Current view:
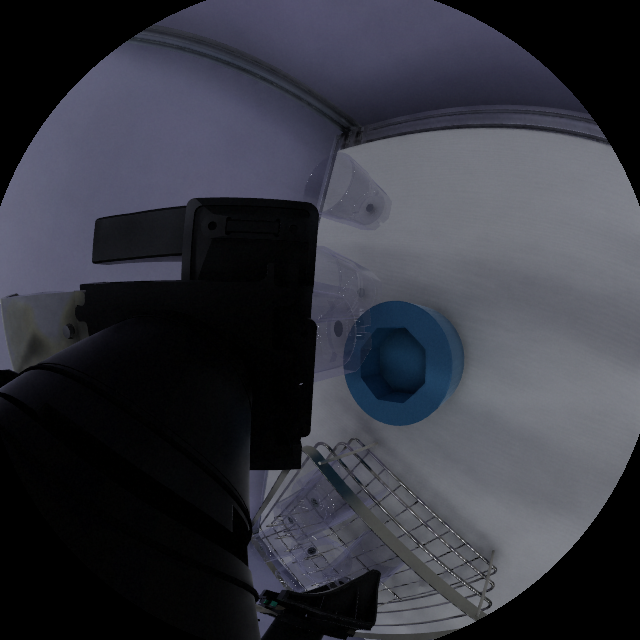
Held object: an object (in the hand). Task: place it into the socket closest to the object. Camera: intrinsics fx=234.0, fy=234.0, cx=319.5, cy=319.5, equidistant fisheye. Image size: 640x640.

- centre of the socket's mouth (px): (390, 364)
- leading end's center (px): (346, 330)
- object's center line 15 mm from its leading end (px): (329, 331)
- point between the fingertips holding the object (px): (268, 324)
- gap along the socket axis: 59 mm
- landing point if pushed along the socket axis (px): (385, 331)

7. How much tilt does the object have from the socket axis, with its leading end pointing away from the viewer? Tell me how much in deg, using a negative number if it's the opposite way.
-15

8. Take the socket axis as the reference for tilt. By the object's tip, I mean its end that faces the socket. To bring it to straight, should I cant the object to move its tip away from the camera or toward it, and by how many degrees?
Tip away from the camera, 15°

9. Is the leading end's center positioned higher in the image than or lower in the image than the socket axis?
higher

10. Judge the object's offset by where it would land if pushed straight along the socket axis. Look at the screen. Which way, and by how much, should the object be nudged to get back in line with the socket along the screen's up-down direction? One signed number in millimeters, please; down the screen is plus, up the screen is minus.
+33 mm

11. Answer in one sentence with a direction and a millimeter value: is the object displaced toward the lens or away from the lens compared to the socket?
It is displaced 3 mm away from the lens.

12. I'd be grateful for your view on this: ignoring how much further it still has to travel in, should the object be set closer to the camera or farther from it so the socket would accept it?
closer
